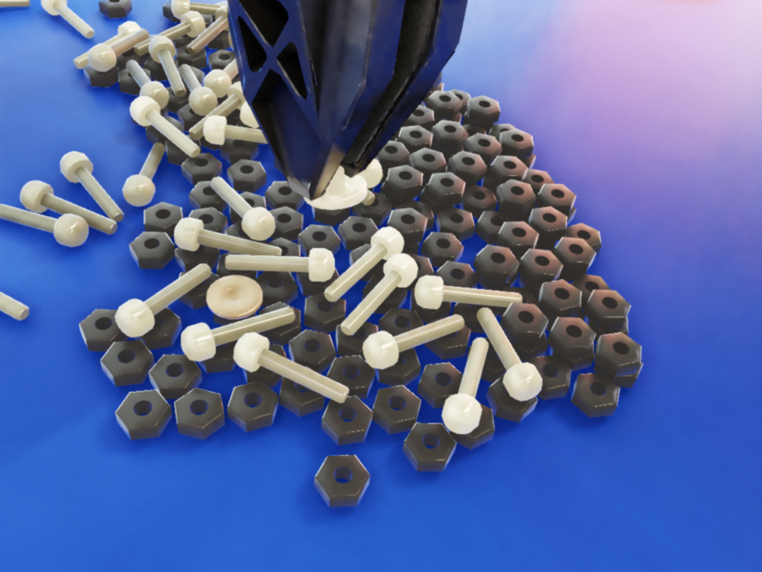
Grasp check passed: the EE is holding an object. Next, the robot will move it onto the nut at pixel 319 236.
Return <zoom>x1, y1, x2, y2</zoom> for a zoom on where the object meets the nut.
<zoom>230, 120, 420, 310</zoom>
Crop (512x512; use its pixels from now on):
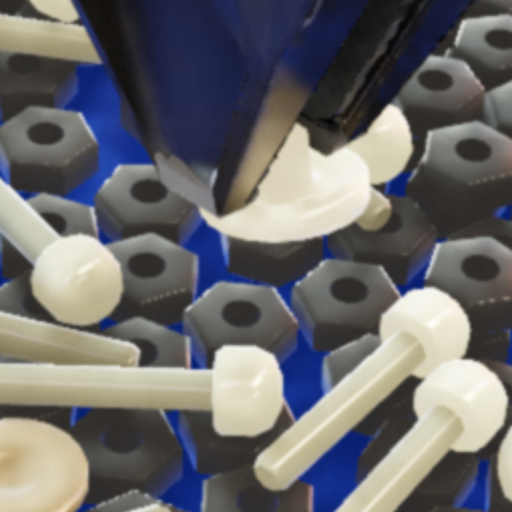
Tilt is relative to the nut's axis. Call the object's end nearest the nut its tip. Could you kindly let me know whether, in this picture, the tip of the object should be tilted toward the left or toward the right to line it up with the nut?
The tip should be tilted toward the left.
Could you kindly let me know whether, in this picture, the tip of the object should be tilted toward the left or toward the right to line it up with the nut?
The tip should be tilted toward the left.
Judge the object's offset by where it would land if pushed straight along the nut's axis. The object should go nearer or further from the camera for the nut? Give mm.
Further, 4.7 mm.
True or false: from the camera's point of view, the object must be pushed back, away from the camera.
True
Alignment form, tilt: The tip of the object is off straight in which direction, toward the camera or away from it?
The tip is off straight by 11° toward the camera.
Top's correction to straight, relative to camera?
11° toward the camera.
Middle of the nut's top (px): (241, 313)
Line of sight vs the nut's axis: 47°
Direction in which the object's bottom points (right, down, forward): [0.04, 0.82, 0.57]
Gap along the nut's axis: 15.1 mm
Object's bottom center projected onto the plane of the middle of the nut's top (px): (273, 360)
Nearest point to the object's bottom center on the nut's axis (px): (250, 153)
